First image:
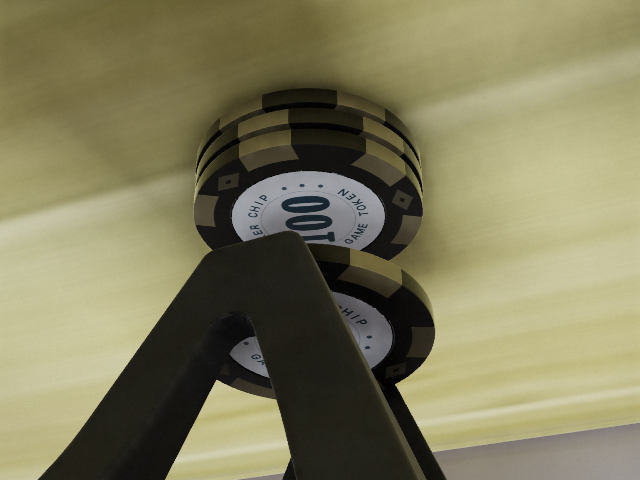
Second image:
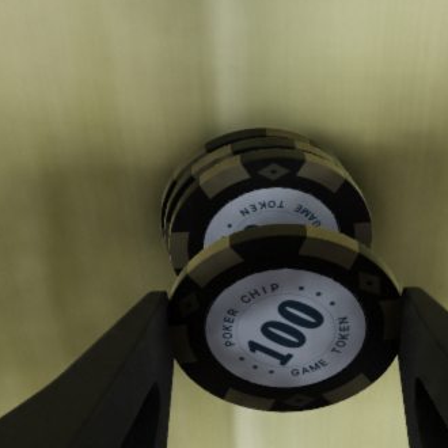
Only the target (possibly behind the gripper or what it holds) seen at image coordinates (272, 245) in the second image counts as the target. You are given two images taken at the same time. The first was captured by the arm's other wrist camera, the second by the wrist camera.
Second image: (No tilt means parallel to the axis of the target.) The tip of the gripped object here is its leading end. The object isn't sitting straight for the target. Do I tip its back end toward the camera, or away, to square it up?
Away
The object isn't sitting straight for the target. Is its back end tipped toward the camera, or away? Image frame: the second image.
Toward
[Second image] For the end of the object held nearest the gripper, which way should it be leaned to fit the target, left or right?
right
